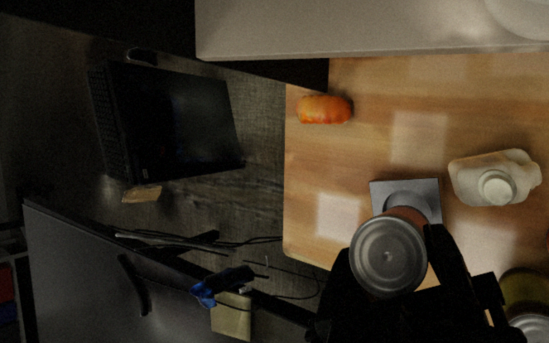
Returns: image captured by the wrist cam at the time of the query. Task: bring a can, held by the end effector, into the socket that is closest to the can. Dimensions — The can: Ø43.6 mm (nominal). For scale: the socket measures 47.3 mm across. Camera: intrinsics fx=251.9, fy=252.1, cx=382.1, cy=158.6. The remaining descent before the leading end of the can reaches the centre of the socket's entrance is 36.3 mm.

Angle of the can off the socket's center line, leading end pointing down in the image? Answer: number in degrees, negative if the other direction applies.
11
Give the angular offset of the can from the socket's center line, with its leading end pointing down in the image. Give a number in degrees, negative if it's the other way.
11
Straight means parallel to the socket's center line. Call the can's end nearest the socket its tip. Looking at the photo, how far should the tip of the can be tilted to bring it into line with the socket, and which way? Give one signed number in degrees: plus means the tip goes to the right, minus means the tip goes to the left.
9°
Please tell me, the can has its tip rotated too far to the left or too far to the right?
Too far to the left.
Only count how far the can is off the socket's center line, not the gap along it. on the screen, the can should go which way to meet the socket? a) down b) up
b
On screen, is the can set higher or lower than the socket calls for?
lower
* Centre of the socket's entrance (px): (406, 215)
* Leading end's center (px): (403, 233)
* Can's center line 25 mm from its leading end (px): (398, 241)
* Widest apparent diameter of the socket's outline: 53 px
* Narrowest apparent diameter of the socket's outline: 47 px
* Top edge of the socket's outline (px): (406, 190)
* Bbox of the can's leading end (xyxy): [376, 205, 432, 263]
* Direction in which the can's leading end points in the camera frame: [0.23, 0.09, 0.97]
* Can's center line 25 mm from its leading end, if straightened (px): (392, 247)
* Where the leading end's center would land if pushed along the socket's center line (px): (415, 218)
